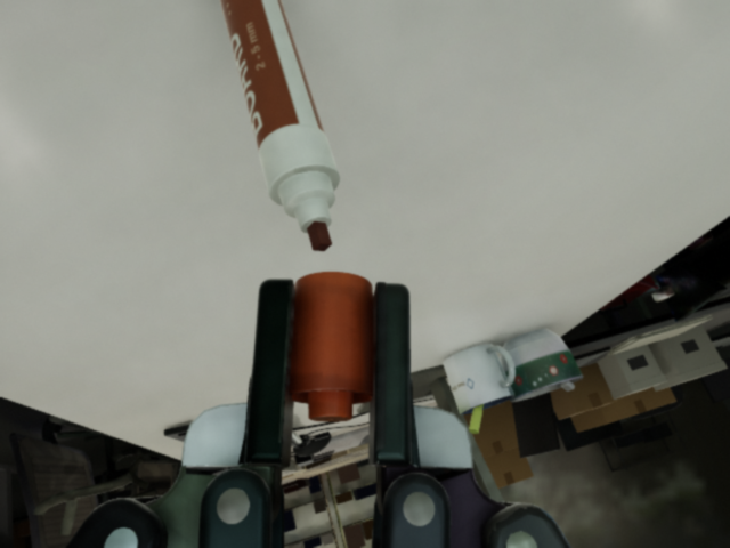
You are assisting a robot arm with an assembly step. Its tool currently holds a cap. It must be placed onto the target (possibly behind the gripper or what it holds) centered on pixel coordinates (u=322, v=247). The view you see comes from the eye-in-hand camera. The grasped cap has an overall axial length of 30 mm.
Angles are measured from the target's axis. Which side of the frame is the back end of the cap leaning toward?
Left
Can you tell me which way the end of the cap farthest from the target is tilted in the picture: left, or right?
Left
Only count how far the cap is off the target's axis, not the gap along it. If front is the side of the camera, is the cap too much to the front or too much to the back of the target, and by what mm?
Too much to the back, 3.7 mm.
